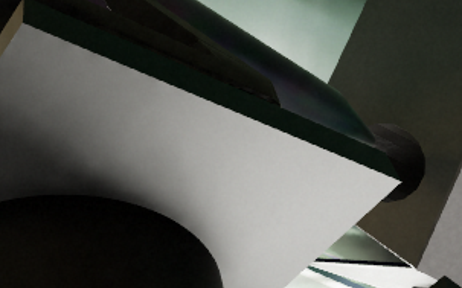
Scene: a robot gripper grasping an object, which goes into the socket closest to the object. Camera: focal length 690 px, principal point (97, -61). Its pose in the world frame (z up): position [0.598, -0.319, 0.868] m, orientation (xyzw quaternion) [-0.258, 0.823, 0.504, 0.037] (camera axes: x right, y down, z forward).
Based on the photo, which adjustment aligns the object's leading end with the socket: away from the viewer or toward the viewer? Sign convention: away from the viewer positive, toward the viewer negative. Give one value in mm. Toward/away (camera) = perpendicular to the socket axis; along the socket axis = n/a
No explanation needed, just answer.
-2.1
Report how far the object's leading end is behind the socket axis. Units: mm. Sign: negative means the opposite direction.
+2.1
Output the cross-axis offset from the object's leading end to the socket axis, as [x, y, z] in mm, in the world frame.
[0.0, -0.1, 4.8]
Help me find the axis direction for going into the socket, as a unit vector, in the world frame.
[-1.00, 0.00, 0.00]
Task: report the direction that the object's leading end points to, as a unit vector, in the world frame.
[-1.00, -0.01, 0.01]
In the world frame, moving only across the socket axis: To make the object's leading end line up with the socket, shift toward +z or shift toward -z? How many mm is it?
+z, 4.8 mm
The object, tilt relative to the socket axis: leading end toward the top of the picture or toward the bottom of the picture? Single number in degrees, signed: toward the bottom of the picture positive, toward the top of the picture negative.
0
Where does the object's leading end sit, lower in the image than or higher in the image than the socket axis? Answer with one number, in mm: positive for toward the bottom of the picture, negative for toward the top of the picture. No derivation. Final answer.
-4.3
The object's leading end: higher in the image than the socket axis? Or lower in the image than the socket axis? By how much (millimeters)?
Higher, 4.3 mm
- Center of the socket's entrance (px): (381, 161)
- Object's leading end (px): (367, 139)
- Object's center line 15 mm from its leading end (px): (331, 120)
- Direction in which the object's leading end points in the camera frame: [0.87, 0.47, 0.18]
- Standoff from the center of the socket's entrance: 6.6 mm
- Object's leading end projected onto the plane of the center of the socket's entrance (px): (383, 147)
